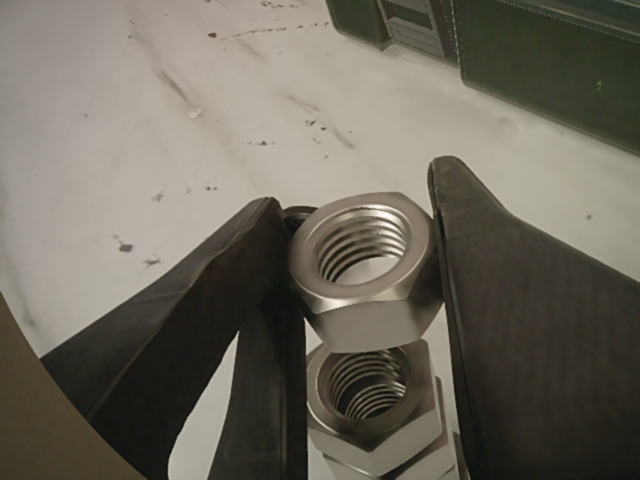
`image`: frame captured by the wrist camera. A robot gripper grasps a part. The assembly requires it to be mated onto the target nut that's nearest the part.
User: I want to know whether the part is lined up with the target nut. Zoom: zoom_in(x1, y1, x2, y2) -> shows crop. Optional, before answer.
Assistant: zoom_in(260, 150, 590, 480)
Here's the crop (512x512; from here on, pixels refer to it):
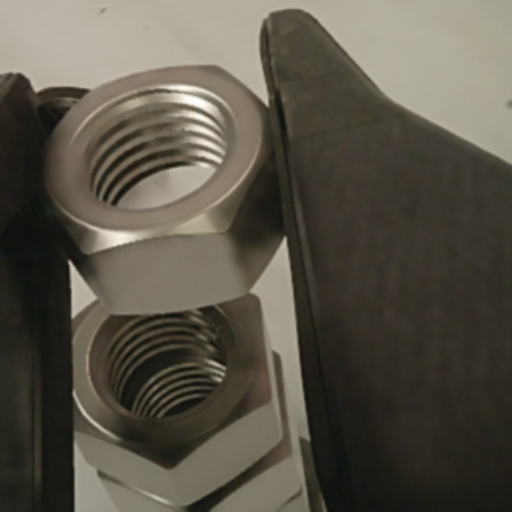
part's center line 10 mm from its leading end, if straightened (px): (159, 163)
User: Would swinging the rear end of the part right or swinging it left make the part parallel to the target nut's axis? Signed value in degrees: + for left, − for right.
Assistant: -1
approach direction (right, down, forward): [0.25, 0.65, 0.72]
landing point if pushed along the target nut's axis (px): (205, 308)
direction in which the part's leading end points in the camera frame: [0.28, 0.69, 0.67]
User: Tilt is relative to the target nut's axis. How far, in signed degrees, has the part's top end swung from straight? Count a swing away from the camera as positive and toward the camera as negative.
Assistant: +4°
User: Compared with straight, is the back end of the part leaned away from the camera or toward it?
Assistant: Away from the camera
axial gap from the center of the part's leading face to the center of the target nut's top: 16 mm
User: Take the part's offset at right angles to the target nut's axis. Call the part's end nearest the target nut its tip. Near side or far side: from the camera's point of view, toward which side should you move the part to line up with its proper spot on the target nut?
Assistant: Near side
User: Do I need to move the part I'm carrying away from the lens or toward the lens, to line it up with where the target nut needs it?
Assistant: I need to move it toward the lens.
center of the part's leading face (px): (178, 223)
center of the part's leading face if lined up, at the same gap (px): (127, 270)
